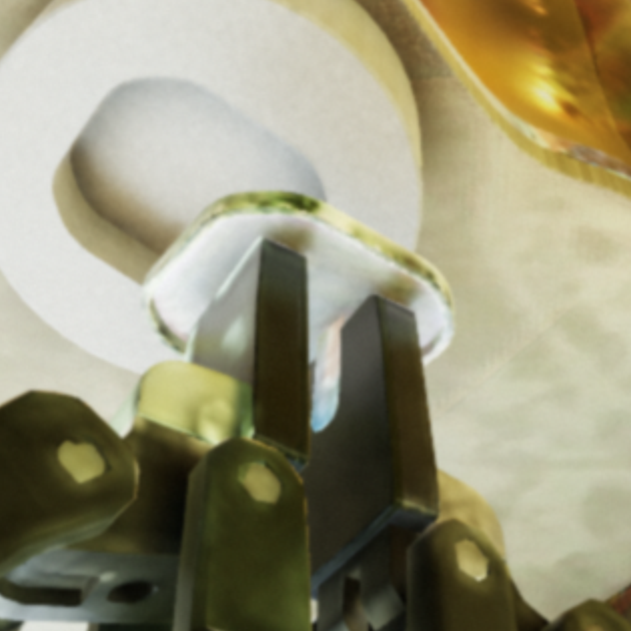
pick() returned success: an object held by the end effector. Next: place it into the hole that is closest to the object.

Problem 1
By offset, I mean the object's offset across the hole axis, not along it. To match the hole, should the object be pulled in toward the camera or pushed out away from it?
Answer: Pushed out
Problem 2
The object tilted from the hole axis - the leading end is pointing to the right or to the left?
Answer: Left
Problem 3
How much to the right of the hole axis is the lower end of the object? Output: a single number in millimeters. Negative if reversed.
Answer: 20.1
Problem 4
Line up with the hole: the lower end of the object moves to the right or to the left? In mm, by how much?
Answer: Left, 20.1 mm
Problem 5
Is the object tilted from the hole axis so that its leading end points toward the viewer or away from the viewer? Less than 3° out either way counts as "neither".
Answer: Toward
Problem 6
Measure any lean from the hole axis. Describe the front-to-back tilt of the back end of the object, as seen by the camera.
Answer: Leaning away from the camera
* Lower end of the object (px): [298, 302]
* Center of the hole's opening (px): [187, 202]
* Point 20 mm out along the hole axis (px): [164, 266]
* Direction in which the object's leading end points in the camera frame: [0.10, -0.63, 0.77]
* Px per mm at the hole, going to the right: 6.0
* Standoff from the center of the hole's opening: 28.5 mm
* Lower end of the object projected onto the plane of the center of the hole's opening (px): [312, 204]
